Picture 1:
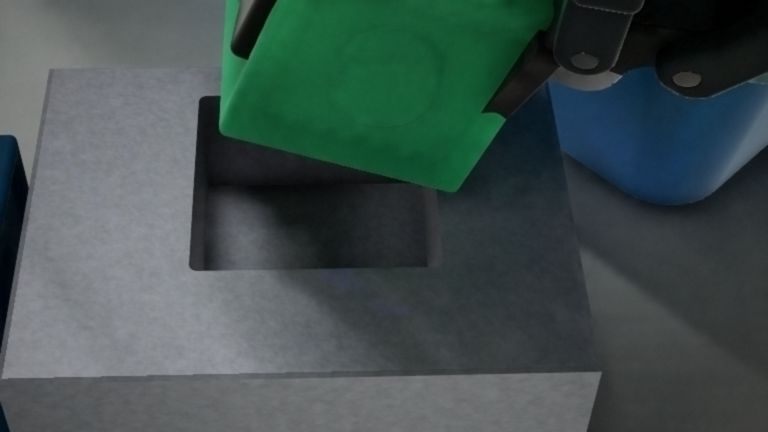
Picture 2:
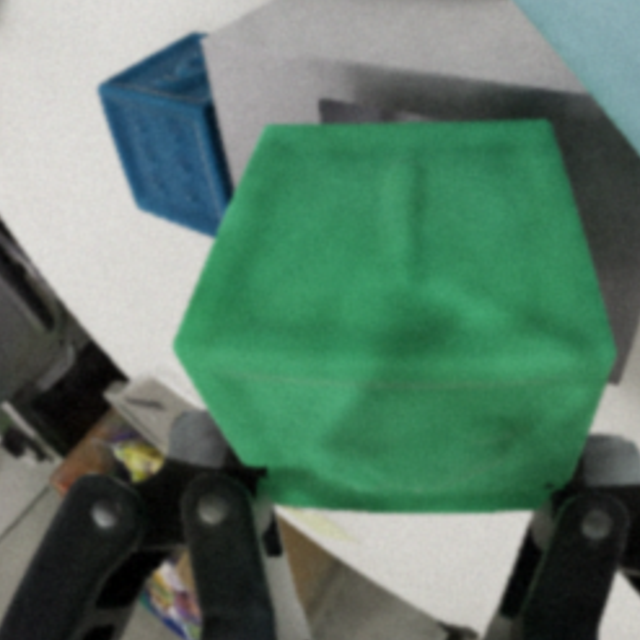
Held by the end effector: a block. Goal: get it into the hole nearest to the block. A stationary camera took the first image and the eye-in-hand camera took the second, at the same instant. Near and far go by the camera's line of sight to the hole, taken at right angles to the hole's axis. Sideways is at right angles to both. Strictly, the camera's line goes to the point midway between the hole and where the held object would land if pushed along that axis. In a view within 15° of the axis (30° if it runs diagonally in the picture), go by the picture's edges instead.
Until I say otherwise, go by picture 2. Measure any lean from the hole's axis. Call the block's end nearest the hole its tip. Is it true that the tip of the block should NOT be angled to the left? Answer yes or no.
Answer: yes
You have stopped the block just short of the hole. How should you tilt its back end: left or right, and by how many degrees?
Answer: Left, 20°
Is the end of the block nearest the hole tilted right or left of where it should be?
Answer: left
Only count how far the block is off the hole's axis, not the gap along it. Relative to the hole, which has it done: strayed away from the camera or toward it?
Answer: toward
